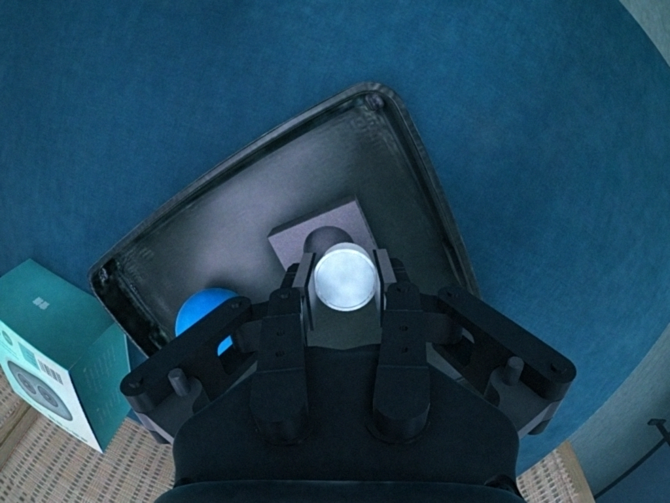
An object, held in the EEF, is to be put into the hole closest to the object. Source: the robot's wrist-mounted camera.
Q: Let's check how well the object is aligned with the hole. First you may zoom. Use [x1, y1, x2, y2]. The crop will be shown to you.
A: [270, 160, 430, 320]
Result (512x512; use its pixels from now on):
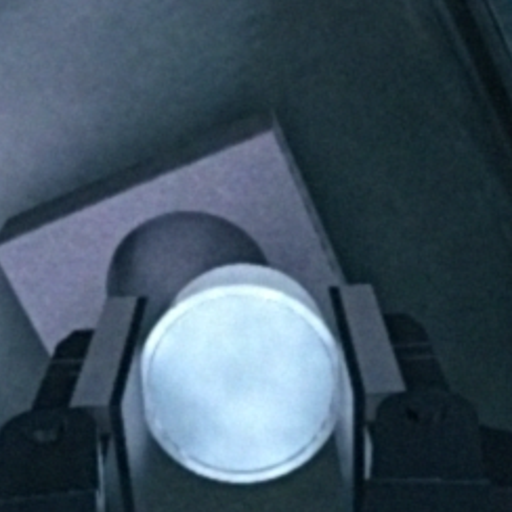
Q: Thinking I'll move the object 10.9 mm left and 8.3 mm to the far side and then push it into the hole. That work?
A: Not yet. Tilt the object's back end 12.1 degrees to the far side, pivoting on its leading end. Then make that move, and slide it straight in.
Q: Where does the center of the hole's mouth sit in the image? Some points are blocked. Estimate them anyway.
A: [188, 289]
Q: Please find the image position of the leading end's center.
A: [243, 345]
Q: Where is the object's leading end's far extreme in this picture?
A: [236, 423]
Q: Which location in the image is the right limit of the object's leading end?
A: [326, 351]
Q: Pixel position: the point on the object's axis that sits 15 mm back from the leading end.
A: [242, 369]
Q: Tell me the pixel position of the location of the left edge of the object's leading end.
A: [160, 337]
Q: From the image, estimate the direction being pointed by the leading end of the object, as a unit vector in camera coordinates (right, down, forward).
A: [0.05, -0.20, 0.98]
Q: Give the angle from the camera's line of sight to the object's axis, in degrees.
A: 14.7 degrees
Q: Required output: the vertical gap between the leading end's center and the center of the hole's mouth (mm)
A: 39.8 mm
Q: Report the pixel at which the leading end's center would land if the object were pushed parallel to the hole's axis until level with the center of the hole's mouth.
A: [244, 256]
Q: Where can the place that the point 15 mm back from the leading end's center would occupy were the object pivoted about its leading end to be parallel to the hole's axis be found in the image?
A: [243, 389]
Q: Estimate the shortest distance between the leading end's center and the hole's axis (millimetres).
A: 13.7 mm
